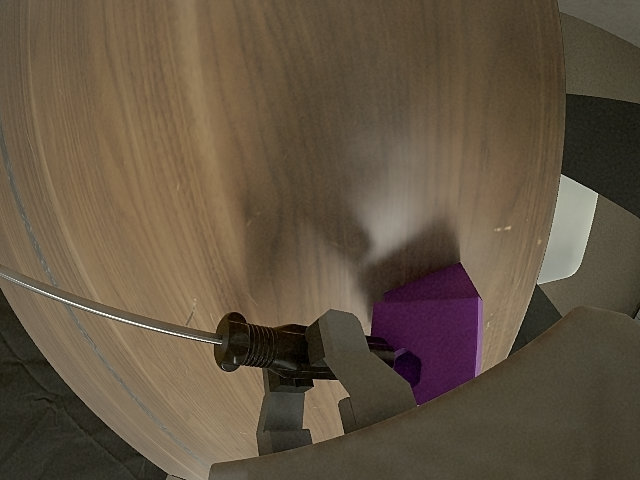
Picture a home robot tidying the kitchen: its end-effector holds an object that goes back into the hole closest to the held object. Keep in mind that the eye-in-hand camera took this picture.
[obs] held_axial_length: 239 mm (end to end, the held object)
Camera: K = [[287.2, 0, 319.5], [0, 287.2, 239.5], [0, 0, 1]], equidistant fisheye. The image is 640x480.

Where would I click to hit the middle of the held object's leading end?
[383, 358]
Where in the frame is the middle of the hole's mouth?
[401, 370]
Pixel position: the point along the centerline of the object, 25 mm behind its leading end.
[349, 356]
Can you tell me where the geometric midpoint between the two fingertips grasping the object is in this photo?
[304, 337]
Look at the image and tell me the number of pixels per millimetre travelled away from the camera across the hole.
1.7
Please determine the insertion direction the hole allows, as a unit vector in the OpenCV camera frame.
[0.65, 0.35, 0.67]
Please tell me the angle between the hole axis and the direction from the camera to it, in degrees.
25
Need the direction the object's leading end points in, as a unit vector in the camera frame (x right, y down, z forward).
[0.79, 0.31, 0.53]
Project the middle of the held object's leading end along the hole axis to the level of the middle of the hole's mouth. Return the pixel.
[385, 358]
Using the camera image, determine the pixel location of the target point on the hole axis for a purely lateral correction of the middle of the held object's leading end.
[399, 370]
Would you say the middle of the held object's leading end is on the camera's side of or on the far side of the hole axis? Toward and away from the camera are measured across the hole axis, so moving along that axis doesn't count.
far side
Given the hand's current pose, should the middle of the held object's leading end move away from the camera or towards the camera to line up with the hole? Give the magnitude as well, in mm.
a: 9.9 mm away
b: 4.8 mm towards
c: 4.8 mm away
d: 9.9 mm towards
d
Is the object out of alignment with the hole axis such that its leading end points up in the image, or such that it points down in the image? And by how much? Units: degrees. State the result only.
0°
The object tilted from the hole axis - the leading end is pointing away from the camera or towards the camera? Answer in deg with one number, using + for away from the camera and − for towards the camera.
-12
